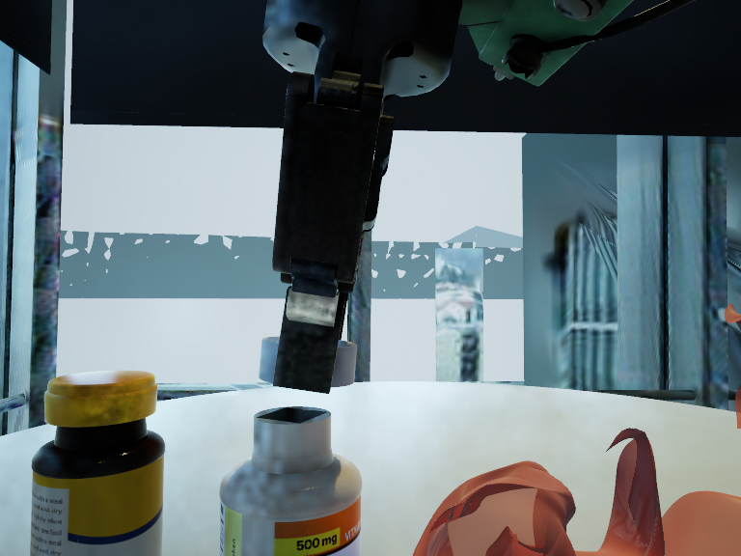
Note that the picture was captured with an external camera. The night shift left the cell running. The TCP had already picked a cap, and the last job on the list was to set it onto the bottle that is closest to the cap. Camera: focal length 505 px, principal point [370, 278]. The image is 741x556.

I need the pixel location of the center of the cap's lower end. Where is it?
[307, 378]
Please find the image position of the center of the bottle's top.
[292, 414]
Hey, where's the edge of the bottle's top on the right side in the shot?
[331, 413]
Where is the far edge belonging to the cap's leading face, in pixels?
[306, 371]
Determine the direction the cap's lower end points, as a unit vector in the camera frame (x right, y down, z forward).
[-0.07, 1.00, -0.04]
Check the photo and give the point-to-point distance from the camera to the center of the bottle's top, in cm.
21.4 cm
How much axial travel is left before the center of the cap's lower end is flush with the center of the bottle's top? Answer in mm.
13.6 mm
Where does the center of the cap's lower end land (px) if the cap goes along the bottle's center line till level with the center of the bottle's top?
[306, 411]
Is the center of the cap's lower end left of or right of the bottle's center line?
right
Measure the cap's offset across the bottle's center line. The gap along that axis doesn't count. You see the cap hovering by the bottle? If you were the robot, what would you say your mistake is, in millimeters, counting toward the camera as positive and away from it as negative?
-4.6 mm
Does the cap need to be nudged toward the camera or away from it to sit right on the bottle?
Toward it
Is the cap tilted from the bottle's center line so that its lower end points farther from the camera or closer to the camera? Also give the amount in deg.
1 deg farther
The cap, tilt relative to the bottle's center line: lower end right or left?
left
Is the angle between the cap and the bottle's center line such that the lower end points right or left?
left
